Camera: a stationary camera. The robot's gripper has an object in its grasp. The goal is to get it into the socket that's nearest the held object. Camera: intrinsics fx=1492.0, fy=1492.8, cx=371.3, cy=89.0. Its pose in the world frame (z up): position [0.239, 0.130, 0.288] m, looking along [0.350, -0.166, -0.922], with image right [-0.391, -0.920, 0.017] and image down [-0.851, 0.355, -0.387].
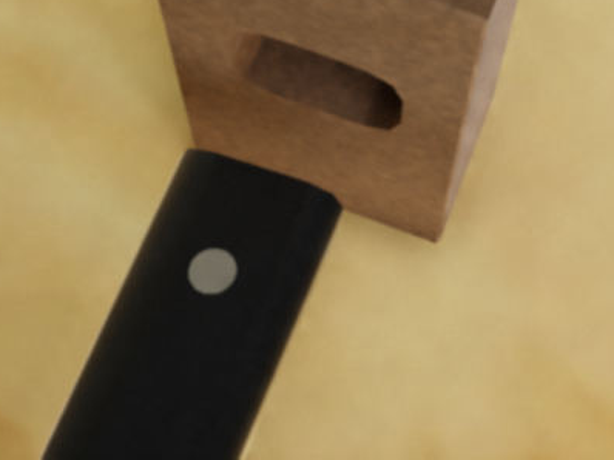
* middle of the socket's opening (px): [315, 81]
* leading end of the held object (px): [263, 185]
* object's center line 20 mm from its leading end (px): [213, 303]
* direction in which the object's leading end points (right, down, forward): [0.35, -0.86, 0.38]
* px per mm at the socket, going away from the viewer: 2.3
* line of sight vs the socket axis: 69°
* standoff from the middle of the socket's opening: 16 mm
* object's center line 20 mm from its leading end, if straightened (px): [213, 303]
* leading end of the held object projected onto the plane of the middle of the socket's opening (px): [300, 99]
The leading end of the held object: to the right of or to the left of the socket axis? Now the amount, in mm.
1 mm left
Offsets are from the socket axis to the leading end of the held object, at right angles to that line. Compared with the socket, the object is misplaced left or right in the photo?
Left
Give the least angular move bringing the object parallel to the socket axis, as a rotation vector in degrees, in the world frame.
[0, 0, 0]
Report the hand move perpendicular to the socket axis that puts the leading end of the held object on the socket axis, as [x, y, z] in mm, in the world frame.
[-1.9, -2.0, 9.4]
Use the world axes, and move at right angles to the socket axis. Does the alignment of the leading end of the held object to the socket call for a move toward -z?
no
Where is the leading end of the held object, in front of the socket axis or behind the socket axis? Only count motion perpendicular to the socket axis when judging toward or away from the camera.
behind
